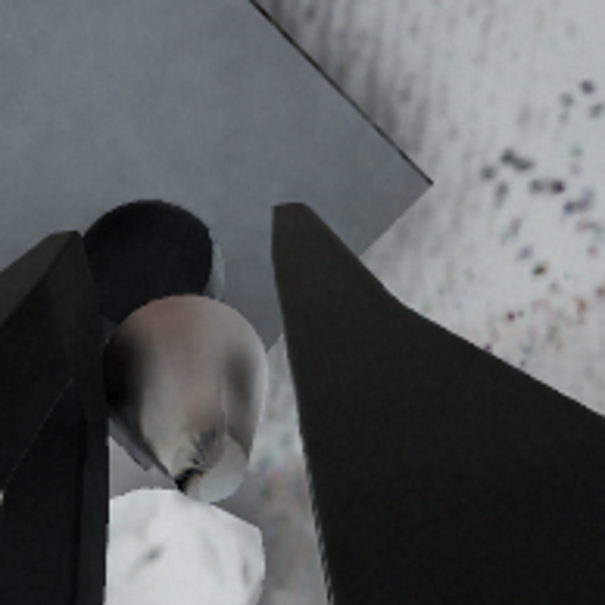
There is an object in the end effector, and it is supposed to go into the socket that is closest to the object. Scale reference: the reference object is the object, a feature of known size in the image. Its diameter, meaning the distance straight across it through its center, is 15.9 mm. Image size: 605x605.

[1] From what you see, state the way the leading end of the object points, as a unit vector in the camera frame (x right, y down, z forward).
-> [-0.10, -0.15, 0.98]

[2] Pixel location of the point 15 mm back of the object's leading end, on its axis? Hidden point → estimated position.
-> [206, 449]

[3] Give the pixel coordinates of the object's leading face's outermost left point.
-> [98, 378]

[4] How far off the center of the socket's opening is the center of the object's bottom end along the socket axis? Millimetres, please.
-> Unclear when looking along the axis: about 23 to 39 mm. A look from the side would settle it.

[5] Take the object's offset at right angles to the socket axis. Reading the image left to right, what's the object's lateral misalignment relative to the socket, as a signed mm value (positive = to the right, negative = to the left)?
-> +2 mm

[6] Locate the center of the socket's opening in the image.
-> [147, 276]

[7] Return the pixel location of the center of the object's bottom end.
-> [183, 375]

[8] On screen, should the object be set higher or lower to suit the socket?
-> higher

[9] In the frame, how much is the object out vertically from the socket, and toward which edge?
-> 3 mm, toward the bottom edge

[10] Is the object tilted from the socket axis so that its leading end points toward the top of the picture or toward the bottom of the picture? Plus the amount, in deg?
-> Up, 6°

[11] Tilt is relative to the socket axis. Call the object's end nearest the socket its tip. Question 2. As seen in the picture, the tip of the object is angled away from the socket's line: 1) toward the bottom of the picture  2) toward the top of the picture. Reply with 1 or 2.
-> 2
